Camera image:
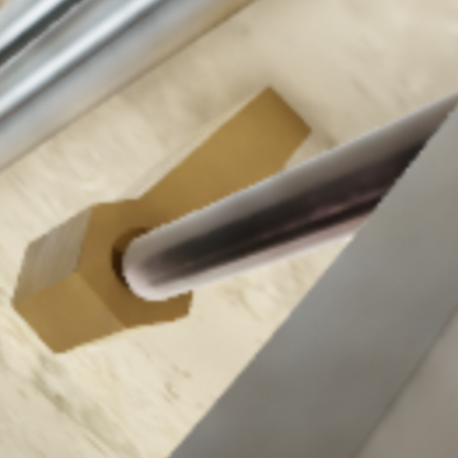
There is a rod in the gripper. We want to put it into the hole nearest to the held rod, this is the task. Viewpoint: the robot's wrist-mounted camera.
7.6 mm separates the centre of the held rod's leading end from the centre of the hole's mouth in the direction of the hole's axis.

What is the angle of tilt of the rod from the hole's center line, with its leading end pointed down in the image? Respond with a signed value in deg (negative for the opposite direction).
-2
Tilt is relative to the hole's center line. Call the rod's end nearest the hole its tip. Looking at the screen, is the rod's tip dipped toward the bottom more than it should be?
No
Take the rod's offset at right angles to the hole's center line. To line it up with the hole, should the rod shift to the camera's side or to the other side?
the other side
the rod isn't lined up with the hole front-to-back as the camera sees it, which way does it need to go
back, away from the camera
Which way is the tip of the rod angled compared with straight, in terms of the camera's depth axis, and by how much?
Away from the camera, 2°
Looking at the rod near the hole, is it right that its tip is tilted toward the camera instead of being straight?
No
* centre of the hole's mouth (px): (141, 260)
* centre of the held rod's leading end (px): (150, 268)
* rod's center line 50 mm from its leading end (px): (303, 208)
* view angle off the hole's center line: 30°
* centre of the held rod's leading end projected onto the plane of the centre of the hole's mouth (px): (132, 276)
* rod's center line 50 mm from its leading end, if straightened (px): (309, 195)
